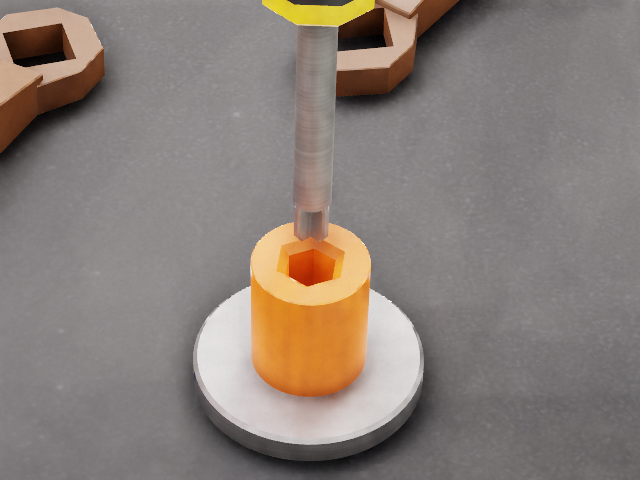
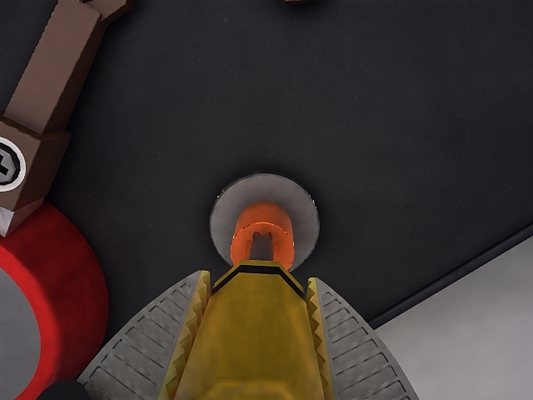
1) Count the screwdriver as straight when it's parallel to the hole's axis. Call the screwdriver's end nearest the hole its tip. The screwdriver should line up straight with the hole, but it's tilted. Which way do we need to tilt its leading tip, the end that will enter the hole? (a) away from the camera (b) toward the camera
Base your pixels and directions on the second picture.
b
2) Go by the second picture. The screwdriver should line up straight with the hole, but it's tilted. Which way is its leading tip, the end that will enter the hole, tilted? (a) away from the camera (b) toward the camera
a
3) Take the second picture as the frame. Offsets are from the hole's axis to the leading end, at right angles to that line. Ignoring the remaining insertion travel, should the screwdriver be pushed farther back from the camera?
Yes.
